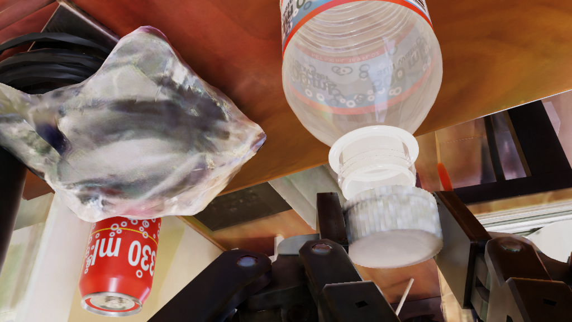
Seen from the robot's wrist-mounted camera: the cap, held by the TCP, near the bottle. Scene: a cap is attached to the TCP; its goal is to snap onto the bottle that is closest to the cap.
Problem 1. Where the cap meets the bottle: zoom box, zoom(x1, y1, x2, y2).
zoom(320, 130, 470, 280)
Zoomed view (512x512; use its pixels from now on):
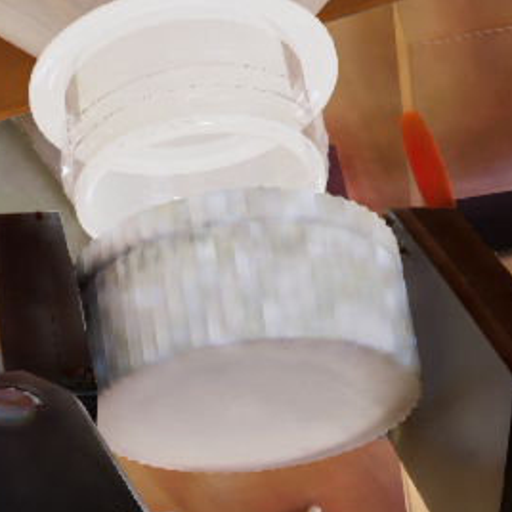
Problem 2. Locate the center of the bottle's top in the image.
(200, 198)
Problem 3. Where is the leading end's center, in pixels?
(230, 268)
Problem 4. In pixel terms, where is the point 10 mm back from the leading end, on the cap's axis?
(246, 364)
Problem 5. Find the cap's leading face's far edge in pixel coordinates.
(241, 338)
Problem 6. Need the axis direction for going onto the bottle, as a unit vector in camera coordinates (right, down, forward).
[-0.02, -0.80, 0.59]
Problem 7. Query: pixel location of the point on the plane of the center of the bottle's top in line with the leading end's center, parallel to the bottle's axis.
(214, 167)
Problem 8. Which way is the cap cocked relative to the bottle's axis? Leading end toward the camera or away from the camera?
toward
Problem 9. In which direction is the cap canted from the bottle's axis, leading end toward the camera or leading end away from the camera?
toward
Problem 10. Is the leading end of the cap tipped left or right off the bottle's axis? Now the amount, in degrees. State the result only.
0 deg
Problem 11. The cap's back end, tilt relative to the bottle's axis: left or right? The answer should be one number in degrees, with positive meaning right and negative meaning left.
0
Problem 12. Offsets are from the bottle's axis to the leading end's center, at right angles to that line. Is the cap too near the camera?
Yes
